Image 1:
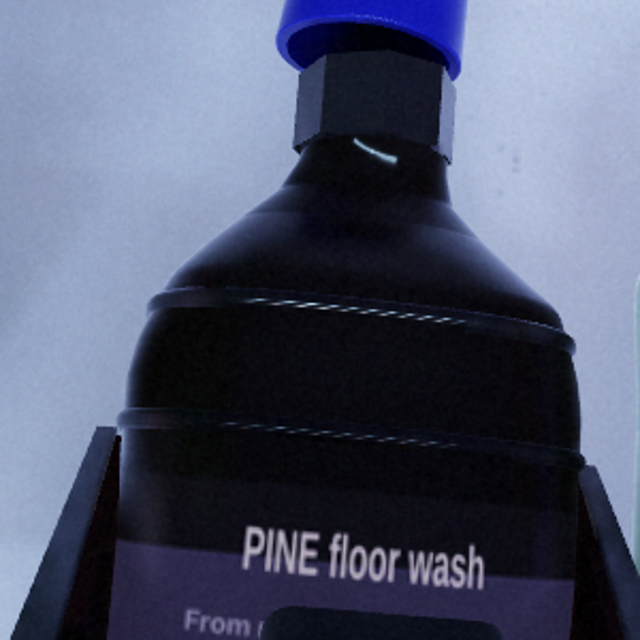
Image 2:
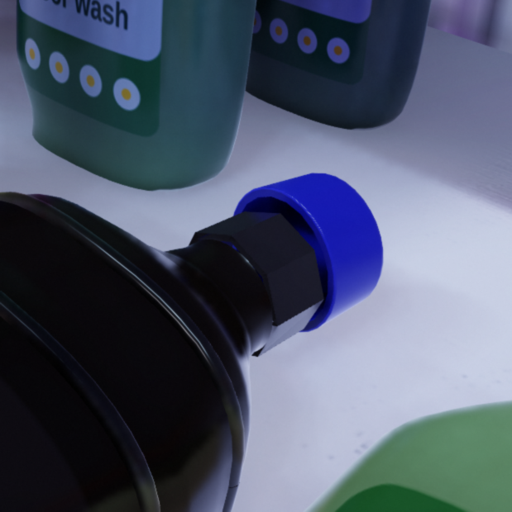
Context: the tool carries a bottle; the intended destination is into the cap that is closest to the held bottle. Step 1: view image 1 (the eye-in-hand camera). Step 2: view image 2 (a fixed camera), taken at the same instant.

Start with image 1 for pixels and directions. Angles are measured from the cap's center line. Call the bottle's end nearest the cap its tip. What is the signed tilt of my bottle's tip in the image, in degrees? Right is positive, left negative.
-4.4°
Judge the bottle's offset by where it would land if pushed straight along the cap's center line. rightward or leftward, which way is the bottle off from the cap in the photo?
rightward
